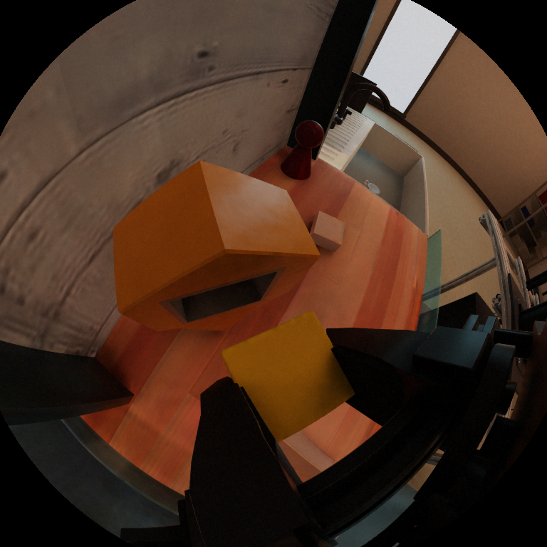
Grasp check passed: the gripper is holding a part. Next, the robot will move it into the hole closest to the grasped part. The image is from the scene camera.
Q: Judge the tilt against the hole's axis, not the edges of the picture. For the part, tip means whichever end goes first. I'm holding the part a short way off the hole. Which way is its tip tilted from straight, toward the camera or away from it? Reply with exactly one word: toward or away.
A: away
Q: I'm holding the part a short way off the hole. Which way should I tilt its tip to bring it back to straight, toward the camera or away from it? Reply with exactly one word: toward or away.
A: toward
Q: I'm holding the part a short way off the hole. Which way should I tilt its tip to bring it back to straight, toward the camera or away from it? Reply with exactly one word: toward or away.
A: toward
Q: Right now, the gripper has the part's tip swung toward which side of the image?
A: Left
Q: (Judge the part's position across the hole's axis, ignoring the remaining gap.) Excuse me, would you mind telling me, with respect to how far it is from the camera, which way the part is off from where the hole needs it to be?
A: Too near the camera
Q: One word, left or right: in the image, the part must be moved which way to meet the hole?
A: left
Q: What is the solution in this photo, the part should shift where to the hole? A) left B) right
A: A
